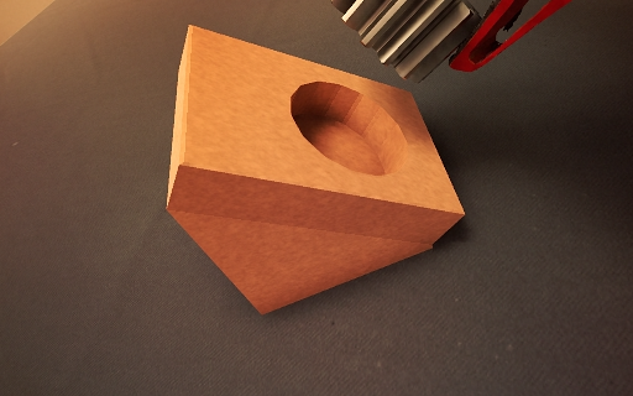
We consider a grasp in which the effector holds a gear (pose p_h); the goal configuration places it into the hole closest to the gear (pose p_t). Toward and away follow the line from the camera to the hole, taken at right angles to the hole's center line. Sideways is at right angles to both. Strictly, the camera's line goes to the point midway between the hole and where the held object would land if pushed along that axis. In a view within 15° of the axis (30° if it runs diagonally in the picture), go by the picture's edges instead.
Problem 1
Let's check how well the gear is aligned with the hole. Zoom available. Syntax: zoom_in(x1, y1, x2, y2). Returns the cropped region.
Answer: zoom_in(250, 0, 520, 270)
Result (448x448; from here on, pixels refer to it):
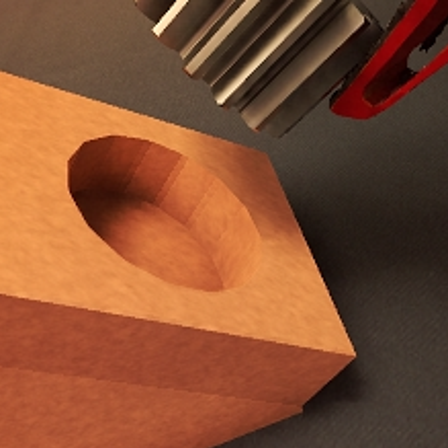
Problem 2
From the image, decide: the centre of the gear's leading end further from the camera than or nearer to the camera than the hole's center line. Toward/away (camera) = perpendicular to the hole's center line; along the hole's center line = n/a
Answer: further
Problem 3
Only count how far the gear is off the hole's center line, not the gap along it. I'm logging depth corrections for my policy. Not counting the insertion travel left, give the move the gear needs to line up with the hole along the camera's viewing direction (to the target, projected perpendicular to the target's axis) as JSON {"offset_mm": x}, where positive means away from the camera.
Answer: {"offset_mm": -19.6}
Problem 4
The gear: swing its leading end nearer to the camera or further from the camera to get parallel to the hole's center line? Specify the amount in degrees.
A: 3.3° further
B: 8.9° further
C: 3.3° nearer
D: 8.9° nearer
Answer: B
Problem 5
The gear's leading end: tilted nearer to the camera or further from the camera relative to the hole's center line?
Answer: nearer
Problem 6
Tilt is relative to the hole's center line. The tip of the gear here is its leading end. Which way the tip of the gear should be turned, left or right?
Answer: It should be turned to the right.
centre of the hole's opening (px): (168, 208)
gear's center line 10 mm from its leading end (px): (247, 17)
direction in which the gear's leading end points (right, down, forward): [-0.63, 0.56, 0.54]
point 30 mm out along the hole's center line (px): (250, 78)
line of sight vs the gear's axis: 77.6°
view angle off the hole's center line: 57.6°
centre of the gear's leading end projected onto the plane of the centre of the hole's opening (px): (160, 145)
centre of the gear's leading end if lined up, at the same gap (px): (224, 118)
